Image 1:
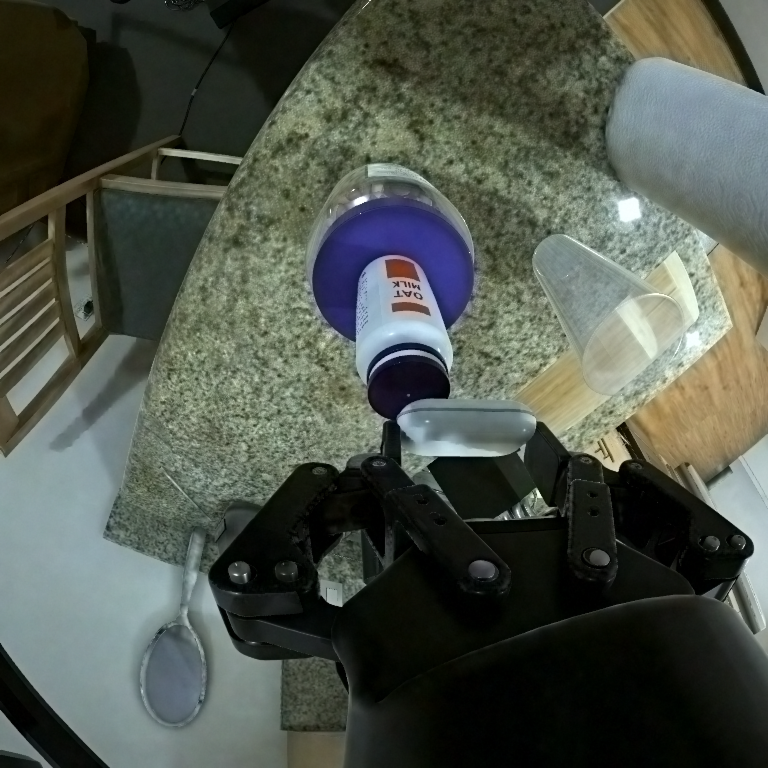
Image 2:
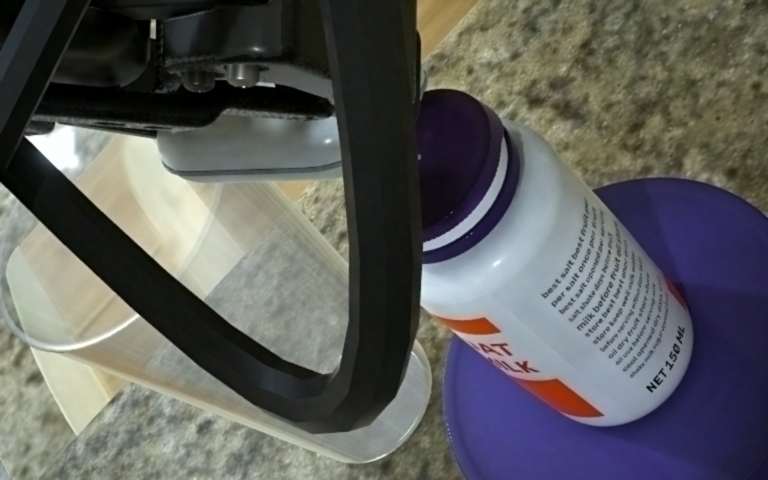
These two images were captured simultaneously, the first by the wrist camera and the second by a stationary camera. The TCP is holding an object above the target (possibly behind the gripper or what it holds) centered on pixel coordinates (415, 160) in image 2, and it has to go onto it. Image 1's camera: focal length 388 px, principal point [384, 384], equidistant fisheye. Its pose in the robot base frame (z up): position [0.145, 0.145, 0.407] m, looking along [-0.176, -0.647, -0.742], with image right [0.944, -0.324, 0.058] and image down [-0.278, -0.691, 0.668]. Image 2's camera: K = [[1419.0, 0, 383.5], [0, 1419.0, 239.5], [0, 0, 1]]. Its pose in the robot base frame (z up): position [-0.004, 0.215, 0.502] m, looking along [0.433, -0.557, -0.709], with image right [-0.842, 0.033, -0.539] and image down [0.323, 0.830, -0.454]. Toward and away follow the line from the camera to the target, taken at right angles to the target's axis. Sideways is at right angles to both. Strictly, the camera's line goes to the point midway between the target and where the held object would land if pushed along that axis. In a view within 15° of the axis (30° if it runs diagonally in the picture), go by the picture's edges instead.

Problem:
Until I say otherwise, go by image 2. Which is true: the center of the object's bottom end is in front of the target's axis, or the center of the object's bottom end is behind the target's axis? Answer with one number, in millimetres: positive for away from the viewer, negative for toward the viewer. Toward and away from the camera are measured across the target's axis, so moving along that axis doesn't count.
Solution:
18.4

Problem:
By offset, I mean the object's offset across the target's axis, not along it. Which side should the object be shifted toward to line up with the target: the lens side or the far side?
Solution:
the lens side

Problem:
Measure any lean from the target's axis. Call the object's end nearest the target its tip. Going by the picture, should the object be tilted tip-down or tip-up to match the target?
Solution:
tip-up

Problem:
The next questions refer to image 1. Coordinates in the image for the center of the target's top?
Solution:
[409, 394]

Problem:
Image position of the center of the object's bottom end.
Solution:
[464, 409]

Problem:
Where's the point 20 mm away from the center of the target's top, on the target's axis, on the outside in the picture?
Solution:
[414, 426]

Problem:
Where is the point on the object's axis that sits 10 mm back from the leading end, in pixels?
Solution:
[464, 431]

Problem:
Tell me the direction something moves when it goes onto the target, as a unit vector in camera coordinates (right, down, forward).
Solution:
[-0.06, -0.67, 0.74]

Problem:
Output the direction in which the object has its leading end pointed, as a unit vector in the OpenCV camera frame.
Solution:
[0.04, -0.93, 0.37]

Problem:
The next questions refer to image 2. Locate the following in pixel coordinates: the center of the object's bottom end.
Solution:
[303, 143]

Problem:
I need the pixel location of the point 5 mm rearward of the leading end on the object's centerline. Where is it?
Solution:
[296, 124]

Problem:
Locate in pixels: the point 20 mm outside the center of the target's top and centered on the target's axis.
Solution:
[367, 114]

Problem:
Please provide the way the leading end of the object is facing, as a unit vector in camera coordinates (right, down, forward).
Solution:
[0.30, 0.80, 0.52]

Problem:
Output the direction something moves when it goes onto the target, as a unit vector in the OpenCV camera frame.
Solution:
[0.54, 0.45, 0.71]

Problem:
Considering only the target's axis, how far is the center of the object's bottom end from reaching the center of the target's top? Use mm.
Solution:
12.5 mm

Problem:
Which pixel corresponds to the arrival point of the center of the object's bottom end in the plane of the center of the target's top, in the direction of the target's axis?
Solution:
[333, 169]

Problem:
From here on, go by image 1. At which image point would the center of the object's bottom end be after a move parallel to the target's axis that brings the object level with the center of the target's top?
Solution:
[458, 390]

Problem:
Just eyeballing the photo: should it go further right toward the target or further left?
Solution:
It should go further left.

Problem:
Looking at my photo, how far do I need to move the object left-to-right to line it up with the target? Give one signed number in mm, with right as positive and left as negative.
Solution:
-22.8 mm
